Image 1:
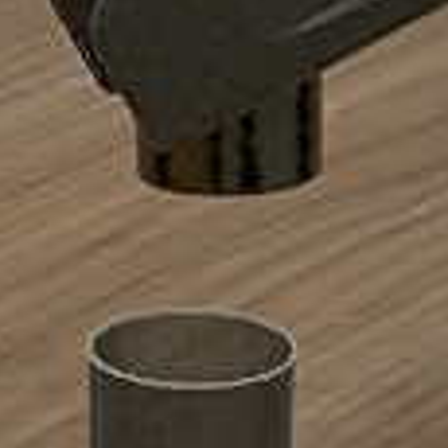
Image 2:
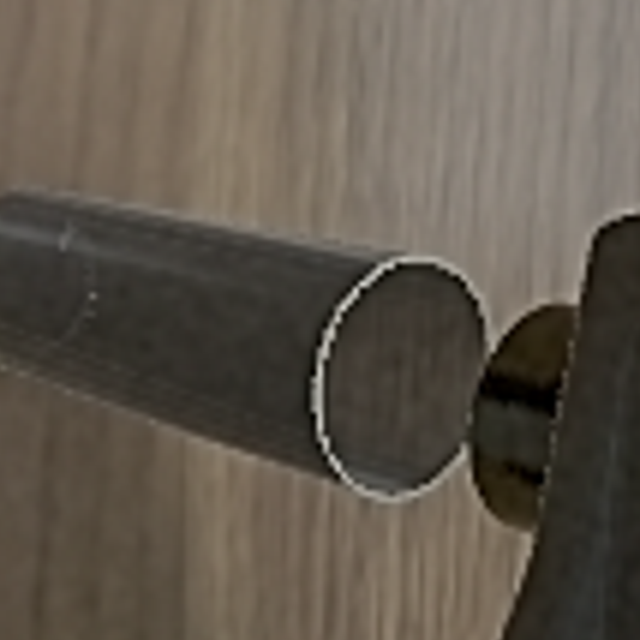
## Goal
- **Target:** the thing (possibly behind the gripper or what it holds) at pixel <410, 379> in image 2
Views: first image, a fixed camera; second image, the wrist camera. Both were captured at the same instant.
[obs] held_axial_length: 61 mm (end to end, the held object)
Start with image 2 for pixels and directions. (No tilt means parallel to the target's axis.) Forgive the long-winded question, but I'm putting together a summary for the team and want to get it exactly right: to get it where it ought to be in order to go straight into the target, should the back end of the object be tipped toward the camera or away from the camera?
Toward
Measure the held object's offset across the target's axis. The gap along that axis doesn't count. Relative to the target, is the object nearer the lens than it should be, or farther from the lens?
Nearer
